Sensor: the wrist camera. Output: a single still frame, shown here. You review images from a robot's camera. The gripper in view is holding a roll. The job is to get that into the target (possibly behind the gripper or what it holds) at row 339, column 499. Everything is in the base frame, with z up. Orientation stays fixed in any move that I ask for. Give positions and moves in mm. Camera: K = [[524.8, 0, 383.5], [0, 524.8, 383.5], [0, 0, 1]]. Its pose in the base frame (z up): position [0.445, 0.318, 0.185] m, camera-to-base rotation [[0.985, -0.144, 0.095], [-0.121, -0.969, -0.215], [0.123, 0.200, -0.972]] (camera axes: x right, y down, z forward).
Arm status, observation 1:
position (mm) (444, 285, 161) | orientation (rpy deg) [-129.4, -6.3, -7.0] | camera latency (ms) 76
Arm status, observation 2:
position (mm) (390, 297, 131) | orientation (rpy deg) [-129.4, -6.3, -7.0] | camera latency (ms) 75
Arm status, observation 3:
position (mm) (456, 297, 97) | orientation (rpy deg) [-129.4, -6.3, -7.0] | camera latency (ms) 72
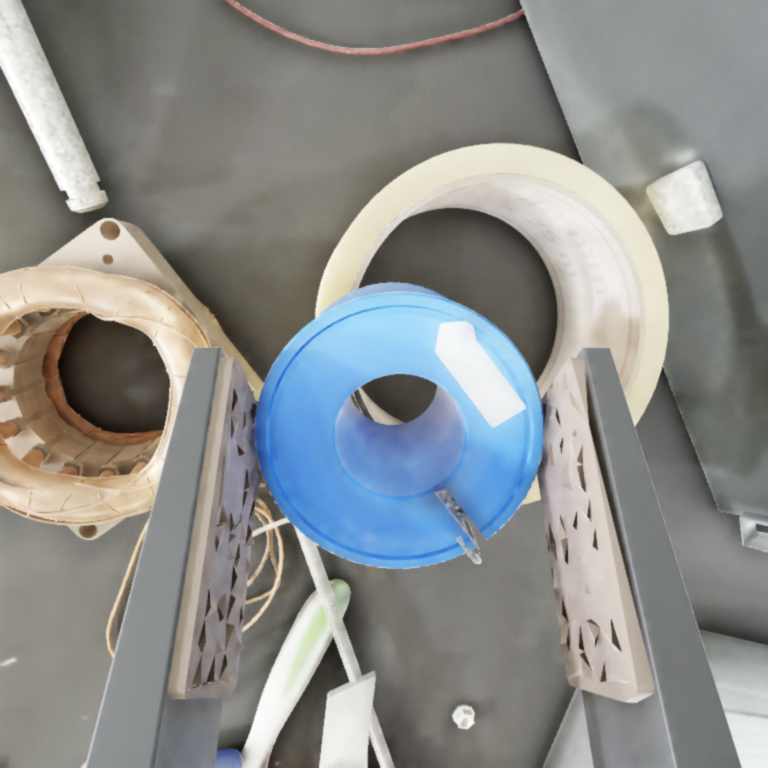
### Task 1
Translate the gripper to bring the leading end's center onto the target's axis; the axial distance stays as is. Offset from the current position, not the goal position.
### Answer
(30, 6, 0)
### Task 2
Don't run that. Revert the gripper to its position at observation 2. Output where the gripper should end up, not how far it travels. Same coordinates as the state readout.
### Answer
(390, 297, 131)
